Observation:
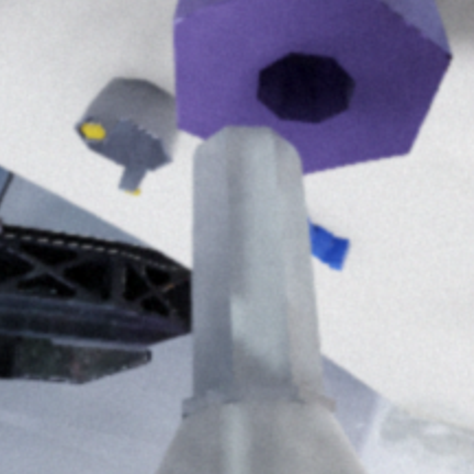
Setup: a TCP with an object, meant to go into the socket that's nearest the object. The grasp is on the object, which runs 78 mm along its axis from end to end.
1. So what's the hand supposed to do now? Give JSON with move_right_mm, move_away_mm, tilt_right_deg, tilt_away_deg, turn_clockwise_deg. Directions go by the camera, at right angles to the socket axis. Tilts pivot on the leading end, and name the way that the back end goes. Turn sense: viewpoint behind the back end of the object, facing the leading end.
{"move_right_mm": 13.5, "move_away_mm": 2.5, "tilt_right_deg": -5, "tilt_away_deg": -1, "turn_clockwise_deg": 0}
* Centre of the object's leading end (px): [244, 157]
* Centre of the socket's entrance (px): [305, 89]
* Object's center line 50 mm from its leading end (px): [255, 366]
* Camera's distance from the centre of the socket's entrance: 15.3 cm
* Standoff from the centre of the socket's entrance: 27.8 mm
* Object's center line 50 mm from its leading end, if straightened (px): [231, 364]
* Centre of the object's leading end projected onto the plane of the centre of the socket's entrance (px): [250, 80]
